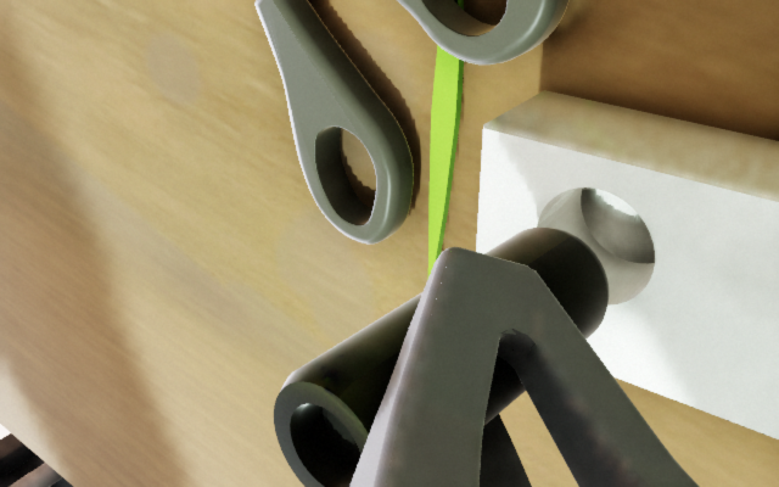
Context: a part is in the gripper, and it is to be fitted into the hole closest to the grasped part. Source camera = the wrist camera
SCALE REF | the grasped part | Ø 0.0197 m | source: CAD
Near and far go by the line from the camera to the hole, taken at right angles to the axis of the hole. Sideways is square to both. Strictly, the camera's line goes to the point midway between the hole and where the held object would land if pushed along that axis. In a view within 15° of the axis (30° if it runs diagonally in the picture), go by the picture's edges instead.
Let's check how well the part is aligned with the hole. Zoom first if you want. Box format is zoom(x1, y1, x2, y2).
zoom(280, 27, 740, 487)
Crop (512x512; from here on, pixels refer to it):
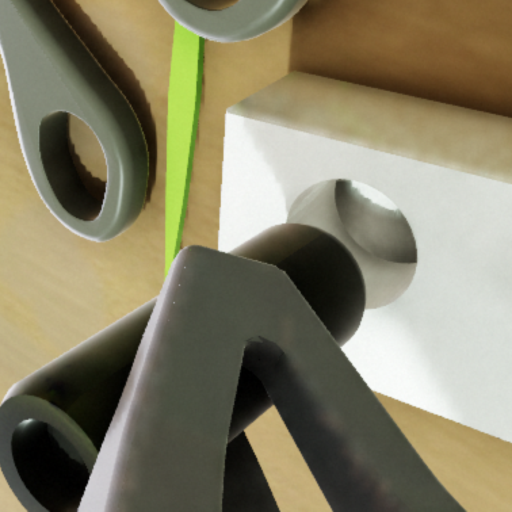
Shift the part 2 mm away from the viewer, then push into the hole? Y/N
No. That move goes the wrong way. Tilt the part's tail end 3.9° toward the bottom of the picture, pivoting on its leading end. Move the part 2 mm toward the viewer. Then slide it straight in.
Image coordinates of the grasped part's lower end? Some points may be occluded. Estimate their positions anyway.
(308, 282)
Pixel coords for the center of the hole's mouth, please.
(348, 245)
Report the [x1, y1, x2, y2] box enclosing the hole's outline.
[285, 179, 417, 309]
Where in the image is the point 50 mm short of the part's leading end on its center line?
(77, 450)
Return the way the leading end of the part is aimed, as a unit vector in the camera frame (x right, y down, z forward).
[0.64, -0.34, 0.69]
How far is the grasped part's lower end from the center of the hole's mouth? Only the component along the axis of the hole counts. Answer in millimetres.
11 mm
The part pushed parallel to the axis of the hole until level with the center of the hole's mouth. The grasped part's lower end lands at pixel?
(342, 252)
